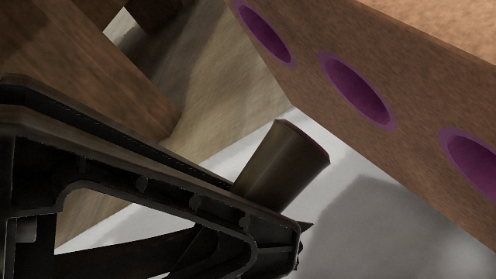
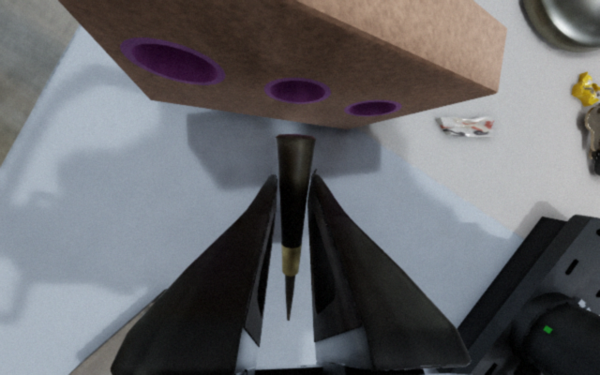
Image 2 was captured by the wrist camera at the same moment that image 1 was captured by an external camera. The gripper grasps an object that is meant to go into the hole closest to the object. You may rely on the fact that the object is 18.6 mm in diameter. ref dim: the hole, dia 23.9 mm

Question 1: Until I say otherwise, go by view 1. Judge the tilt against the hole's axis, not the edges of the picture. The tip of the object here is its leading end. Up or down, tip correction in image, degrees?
Down 7°

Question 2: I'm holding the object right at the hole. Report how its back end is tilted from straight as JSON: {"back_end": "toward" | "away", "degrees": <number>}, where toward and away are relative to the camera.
{"back_end": "away", "degrees": 4}

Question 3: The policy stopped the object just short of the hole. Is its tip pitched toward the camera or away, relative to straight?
Its tip is pitched toward the camera.

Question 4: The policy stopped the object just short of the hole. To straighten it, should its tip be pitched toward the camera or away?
Its tip should be pitched away from the camera.
